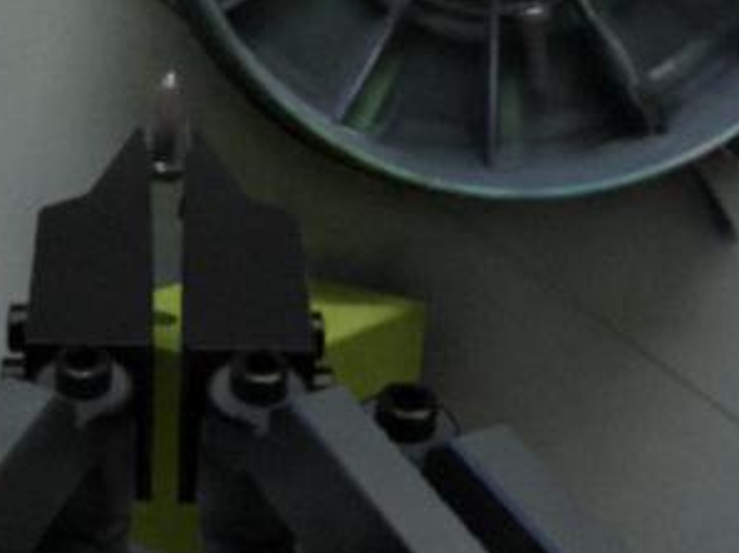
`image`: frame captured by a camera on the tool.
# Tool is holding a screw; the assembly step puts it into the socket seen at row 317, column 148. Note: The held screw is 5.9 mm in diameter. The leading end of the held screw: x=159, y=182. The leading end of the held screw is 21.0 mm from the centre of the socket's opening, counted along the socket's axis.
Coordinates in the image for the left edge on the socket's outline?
x=118, y=315
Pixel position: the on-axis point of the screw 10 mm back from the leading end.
x=167, y=108
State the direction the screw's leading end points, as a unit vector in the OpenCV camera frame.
[-0.10, 0.99, 0.14]
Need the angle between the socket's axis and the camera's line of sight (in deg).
75
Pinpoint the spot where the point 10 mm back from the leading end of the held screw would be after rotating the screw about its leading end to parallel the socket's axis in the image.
x=165, y=108
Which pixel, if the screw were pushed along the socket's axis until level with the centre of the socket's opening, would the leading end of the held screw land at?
x=148, y=332
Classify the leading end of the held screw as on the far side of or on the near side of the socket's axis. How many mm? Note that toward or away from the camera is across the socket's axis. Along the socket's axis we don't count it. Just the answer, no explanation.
8.1 mm to the near side
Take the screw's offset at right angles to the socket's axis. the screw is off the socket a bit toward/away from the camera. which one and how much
toward, 8.1 mm
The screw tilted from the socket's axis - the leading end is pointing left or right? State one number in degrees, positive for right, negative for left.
-2
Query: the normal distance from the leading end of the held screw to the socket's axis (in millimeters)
8.1
